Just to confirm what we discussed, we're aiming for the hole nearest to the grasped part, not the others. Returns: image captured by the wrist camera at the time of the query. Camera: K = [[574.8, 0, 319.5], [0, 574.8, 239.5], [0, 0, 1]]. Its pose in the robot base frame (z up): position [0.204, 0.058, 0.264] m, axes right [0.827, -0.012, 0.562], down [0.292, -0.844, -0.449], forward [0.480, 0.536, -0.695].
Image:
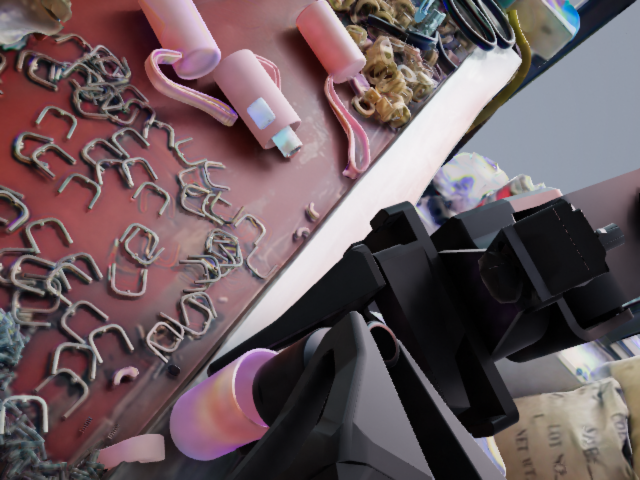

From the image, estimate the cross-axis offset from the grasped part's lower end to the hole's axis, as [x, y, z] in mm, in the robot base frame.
[0.1, 6.2, 0.0]
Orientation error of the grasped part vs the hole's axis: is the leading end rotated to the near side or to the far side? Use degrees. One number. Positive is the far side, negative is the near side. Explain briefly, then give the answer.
Leading end at (285,396)
50 mm back along its center line: (376,346)
If it were straight, that would be at (374,351)
The difference has a component of 3.9 px to the far side
At about 2.44 px/mm, that's 3.9 / 2.44 = 1.6 mm
Its rear end leans asin(1.6 / 50) = 2° that way, so its leading end points to the near side
Final answer: -2
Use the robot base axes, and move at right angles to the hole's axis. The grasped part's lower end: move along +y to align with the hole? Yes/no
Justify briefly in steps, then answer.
Move toward the bottom of the picture ≈ -5.2 mm, along [0.54, -0.84, 0.00]
Move to the far side ≈ 3.4 mm, along [0.84, 0.54, 0.00]
y: -5.2 × -0.84 + 3.4 × 0.54 = 6.2 mm
Final answer: yes
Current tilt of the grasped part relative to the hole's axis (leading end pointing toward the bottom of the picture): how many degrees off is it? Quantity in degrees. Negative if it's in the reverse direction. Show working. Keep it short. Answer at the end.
Leading end at (285,396)
50 mm back along its center line: (376,346)
If it were straight, that would be at (374,351)
The difference has a component of 3.3 px toward the top of the picture
At about 3.51 px/mm, that's 3.3 / 3.51 = 0.9 mm
Its rear end leans asin(0.9 / 50) = 1° that way, so its leading end points toward the bottom of the picture
Final answer: 1
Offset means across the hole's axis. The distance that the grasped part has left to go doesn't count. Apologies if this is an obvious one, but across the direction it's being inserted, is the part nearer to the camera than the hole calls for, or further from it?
nearer
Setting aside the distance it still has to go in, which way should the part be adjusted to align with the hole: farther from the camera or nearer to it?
Farther
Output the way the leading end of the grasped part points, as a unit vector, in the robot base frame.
[-0.02, -0.03, -1.00]
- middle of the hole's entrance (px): (268,388)
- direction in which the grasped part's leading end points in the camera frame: [-0.58, 0.47, 0.67]
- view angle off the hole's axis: 34°
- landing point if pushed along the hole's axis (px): (267,404)
